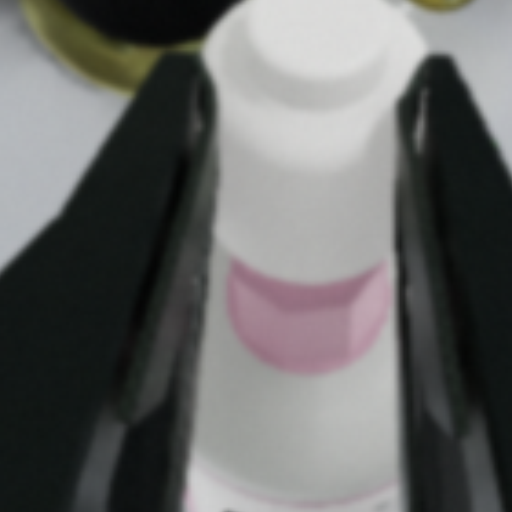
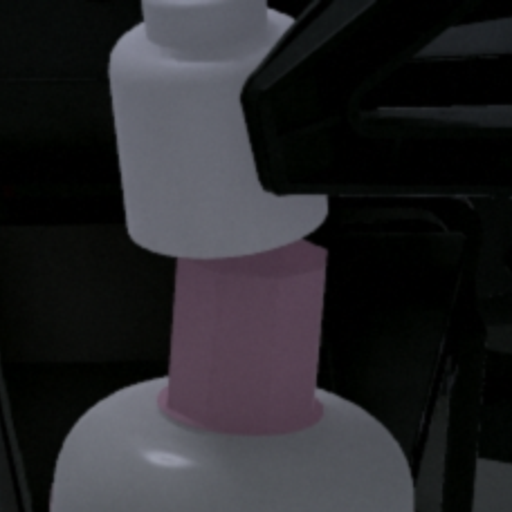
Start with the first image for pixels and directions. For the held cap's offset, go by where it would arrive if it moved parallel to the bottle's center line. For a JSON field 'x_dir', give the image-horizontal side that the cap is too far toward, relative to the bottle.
right

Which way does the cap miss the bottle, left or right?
right

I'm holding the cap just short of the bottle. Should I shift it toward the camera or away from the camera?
I should shift it toward the camera.

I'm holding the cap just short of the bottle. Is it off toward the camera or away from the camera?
It's off away from the camera.

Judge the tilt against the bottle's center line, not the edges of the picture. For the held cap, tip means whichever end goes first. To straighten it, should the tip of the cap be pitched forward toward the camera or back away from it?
The tip should be pitched back away from the camera.

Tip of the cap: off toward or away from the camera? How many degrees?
Toward, 10.7°

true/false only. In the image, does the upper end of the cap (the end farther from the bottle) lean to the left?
false

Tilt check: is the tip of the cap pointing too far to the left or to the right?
left

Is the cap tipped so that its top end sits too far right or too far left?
right
